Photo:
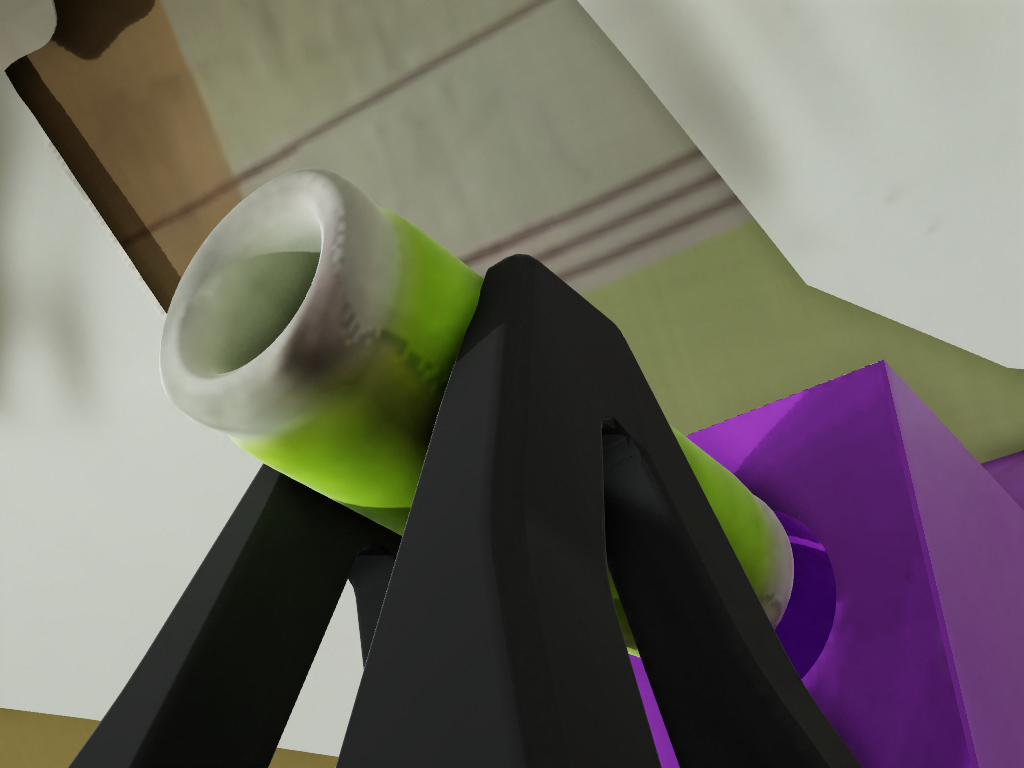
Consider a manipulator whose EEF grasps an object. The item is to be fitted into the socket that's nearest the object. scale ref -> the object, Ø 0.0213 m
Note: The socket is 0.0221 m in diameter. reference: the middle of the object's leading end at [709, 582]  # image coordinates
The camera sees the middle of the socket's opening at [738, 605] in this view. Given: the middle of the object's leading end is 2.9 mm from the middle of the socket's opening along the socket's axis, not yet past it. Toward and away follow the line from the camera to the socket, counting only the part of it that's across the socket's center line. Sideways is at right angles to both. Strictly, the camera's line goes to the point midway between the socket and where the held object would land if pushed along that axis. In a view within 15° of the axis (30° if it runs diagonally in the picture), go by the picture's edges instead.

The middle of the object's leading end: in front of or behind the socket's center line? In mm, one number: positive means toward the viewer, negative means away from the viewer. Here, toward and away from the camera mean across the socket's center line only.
-2.5
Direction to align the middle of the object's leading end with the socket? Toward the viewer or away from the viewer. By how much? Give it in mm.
2.5 mm toward
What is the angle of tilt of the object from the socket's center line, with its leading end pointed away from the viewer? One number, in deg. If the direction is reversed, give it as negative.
0
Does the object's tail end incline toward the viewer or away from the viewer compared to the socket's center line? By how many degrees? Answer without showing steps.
0 degrees
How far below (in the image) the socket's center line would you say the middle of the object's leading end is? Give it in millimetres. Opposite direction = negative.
-0.4
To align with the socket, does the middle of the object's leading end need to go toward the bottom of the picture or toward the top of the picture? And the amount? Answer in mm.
0.4 mm down
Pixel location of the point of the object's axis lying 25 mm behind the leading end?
[574, 495]
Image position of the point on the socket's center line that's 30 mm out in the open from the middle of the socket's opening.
[576, 503]
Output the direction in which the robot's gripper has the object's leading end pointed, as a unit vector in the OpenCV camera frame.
[0.61, 0.43, 0.66]
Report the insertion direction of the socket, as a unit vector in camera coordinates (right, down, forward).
[0.61, 0.43, 0.67]
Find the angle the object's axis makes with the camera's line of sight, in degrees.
36
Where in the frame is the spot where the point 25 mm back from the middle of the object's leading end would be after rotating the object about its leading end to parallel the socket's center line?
[574, 496]
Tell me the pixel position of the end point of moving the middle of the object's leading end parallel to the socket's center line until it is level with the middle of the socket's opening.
[723, 591]
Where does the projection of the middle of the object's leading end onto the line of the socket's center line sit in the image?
[724, 597]
